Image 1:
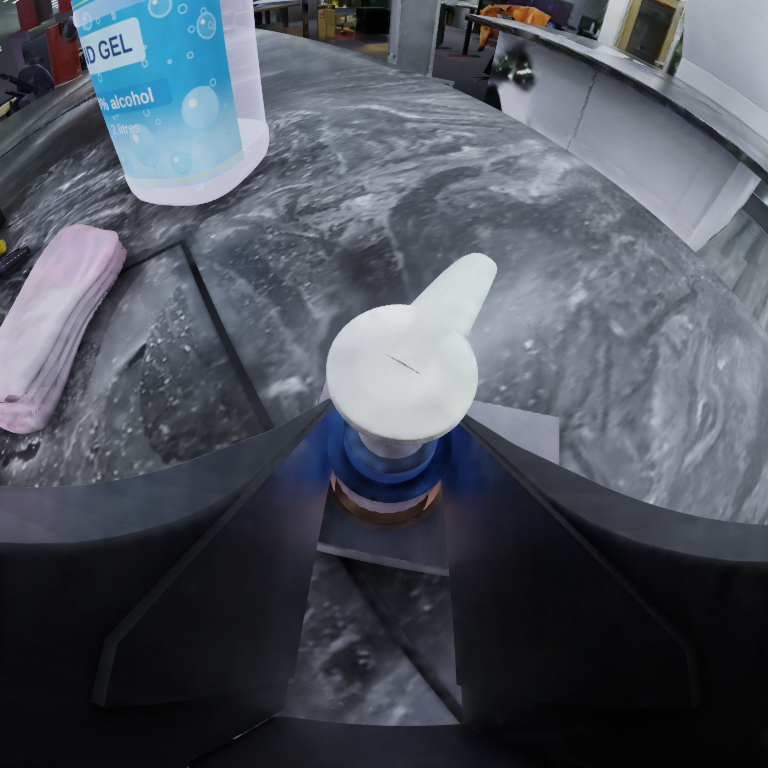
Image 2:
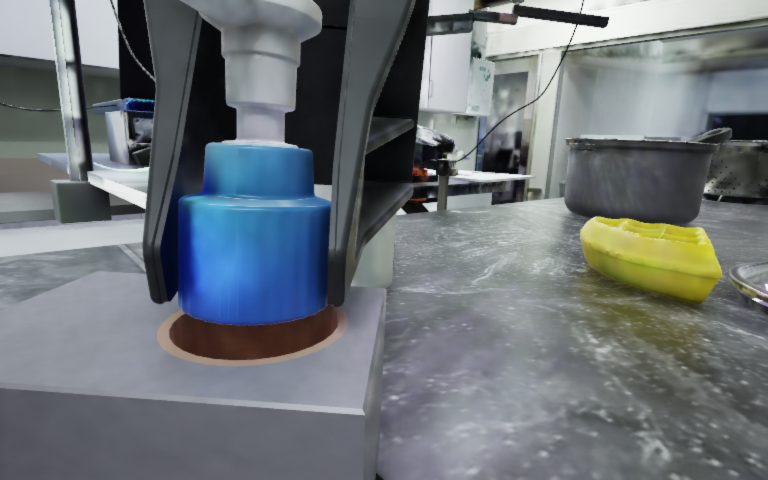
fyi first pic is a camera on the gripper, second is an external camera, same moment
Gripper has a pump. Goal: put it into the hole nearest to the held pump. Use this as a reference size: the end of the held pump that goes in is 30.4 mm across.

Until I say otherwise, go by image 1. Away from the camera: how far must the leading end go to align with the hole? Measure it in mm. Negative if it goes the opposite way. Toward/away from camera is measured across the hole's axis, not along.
-0.2
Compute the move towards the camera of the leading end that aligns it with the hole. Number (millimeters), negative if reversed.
0.2
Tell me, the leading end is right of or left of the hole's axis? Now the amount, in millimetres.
Left, 0.2 mm
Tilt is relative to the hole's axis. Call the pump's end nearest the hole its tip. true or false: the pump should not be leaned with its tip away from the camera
true
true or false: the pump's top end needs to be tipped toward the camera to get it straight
false
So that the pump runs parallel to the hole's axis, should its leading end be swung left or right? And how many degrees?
Left, 1°
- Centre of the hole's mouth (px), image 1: [386, 467]
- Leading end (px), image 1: [387, 461]
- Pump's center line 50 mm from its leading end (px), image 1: [400, 384]
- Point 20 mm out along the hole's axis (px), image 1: [391, 444]
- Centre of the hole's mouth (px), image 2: [258, 321]
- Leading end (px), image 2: [258, 300]
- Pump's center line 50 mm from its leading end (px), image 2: [260, 47]
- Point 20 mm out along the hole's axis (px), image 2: [256, 228]
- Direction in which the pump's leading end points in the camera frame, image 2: [-0.05, 0.98, 0.17]
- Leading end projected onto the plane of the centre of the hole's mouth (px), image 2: [259, 321]
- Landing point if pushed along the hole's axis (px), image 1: [386, 466]
